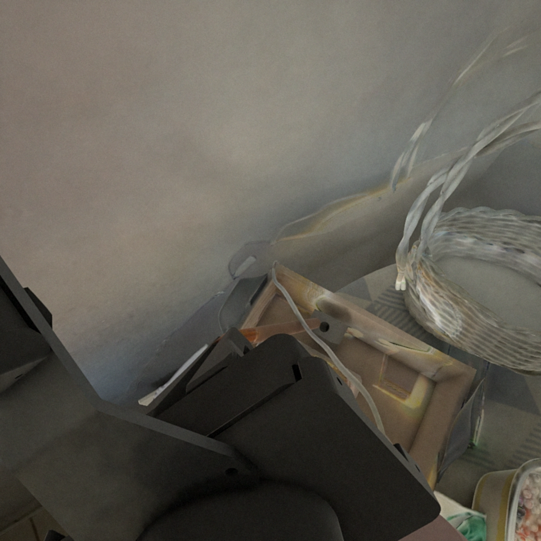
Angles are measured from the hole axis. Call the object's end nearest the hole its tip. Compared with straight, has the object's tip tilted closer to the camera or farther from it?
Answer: Farther from the camera.
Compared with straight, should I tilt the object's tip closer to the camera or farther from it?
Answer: Closer to the camera.
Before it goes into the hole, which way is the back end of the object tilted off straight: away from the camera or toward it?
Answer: The back end is tilted 10° toward the camera.
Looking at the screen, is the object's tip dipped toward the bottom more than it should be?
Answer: No
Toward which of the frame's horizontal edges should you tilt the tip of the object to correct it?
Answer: Toward the bottom edge
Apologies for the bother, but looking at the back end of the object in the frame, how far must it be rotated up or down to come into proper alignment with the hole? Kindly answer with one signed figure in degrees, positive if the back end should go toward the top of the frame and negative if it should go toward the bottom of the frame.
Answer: +8°
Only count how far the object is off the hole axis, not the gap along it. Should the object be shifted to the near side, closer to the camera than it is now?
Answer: No
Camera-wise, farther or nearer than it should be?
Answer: Nearer
